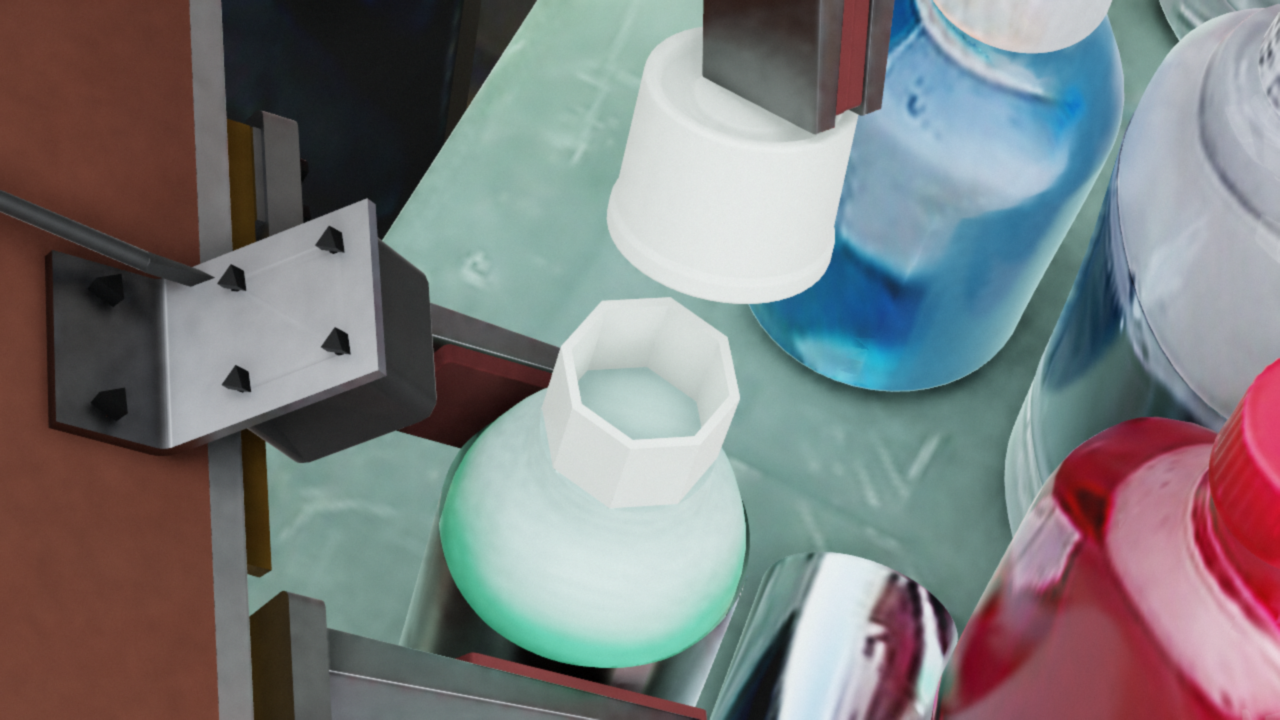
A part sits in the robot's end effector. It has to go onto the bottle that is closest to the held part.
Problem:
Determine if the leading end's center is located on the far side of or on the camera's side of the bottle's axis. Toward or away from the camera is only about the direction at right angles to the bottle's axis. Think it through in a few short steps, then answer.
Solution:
Leading end at (717, 241), bottle at (650, 372)
Gap along the axis ≈ 22.5 mm
Pushed straight on, it lands at (687, 326)
Its miss has a component of 55.5 px away from the camera
Scale that way ≈ 6.0 px/mm
Offset = 55.5 / 6.0 = 9.2 mm
Final answer: Far side
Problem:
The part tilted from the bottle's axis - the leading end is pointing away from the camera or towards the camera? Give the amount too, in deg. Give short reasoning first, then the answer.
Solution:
Leading end at (717, 241)
20 mm back along its center line: (744, 121)
If it were straight, that would be at (745, 160)
The difference has a component of 42.6 px away from the camera
At about 6.1 px/mm, that's 42.6 / 6.1 = 7.0 mm
Its top leans asin(7.0 / 20) = 20° that way, so its leading end points towards the camera
Final answer: Towards, 20 degrees
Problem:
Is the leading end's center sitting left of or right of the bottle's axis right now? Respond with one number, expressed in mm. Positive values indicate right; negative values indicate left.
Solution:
+2.8
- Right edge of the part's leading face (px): (828, 270)
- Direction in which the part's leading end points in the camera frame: [-0.17, 0.79, 0.60]
